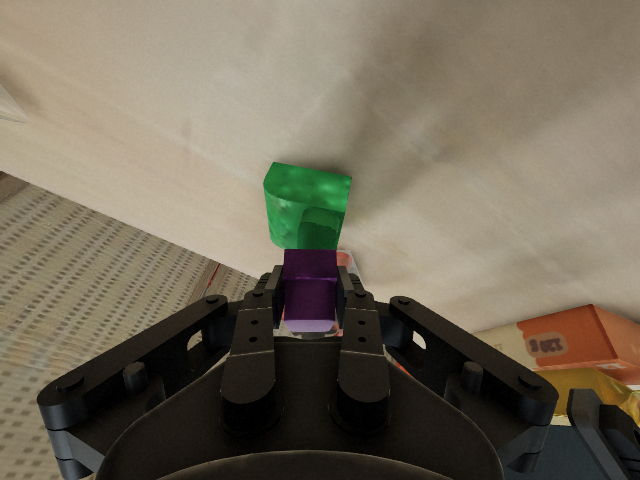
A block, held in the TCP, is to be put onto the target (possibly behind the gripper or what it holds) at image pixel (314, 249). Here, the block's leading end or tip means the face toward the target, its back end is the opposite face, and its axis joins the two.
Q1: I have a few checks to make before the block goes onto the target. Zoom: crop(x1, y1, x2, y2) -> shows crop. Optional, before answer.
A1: crop(230, 180, 410, 360)
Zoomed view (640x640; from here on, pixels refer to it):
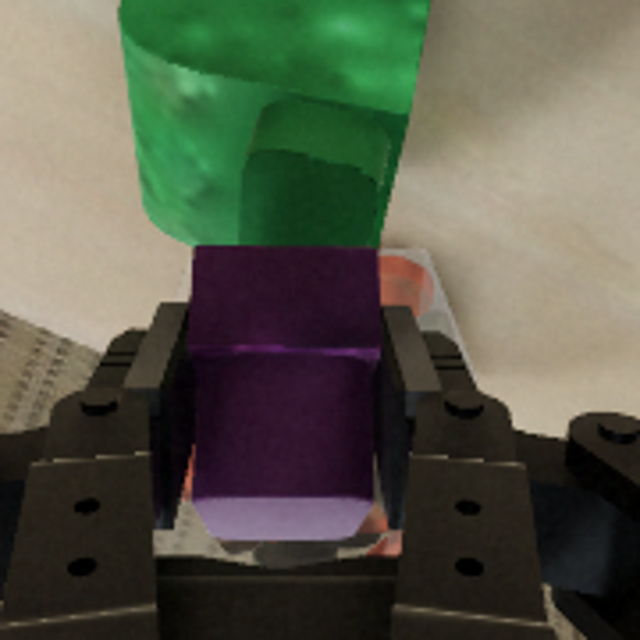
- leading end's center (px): x=285, y=310
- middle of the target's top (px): x=302, y=246
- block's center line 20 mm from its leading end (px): x=284, y=413
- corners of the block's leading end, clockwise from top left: x=192, y=244, x=379, y=246, x=351, y=358, x=217, y=357
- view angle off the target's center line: 55.7 degrees
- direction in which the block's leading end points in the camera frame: [-0.01, -0.90, 0.44]
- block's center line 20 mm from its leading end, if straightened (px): x=261, y=404
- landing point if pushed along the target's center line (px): x=303, y=239
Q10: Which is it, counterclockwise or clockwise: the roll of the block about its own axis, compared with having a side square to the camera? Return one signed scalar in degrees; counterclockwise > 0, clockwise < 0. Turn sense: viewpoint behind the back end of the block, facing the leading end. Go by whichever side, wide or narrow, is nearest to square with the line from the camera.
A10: -0.1
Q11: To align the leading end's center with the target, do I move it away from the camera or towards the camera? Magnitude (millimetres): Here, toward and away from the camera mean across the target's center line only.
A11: 3 mm away
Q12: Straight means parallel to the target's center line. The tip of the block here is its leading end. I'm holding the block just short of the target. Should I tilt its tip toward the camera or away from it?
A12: Away from the camera.
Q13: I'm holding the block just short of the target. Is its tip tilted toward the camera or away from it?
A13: Toward the camera.
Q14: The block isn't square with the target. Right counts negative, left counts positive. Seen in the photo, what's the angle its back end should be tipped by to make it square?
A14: 12.8°
